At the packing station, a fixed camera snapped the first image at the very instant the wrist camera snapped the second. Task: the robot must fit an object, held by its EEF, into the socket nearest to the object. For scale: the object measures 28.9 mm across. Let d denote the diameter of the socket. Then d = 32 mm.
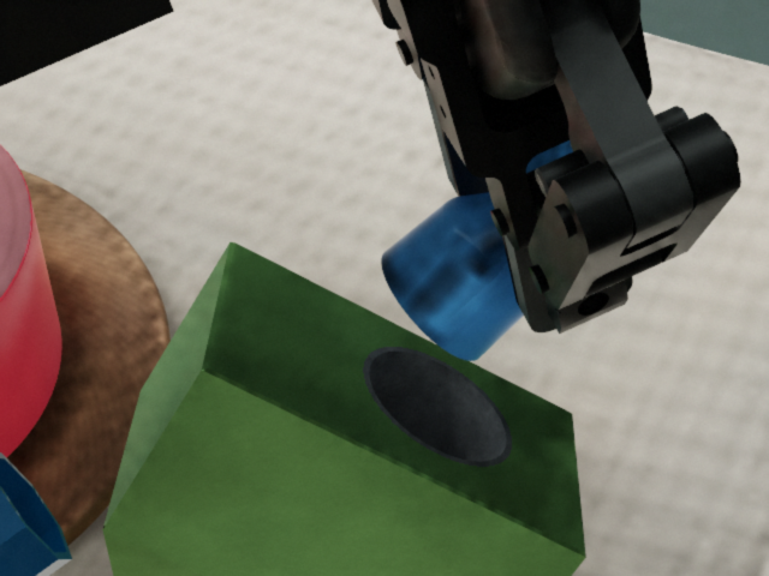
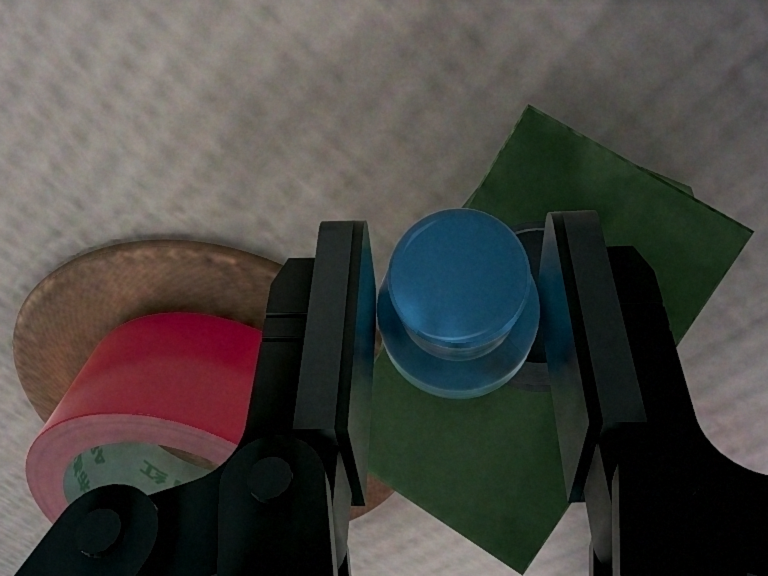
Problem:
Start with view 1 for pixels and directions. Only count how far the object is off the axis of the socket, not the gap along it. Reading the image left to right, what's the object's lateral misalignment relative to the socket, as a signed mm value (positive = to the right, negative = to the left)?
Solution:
-12.7 mm

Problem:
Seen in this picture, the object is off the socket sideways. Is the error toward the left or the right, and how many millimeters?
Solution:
Toward the left, 12.7 mm

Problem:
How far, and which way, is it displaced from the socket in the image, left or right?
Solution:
12.7 mm left

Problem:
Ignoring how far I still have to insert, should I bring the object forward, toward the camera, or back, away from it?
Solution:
I should bring it forward.

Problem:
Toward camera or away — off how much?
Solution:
8.8 mm away from the camera.

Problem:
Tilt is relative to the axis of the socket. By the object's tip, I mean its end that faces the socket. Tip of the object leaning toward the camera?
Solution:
Yes

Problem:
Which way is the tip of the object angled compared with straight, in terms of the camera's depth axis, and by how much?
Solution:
Toward the camera, 6°

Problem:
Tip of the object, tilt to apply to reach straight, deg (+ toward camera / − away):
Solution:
-6°

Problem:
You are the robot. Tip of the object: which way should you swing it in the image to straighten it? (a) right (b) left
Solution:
a

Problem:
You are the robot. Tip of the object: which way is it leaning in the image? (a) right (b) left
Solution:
b

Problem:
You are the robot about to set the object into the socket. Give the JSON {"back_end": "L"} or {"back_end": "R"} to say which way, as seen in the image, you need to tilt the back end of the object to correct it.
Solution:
{"back_end": "L"}
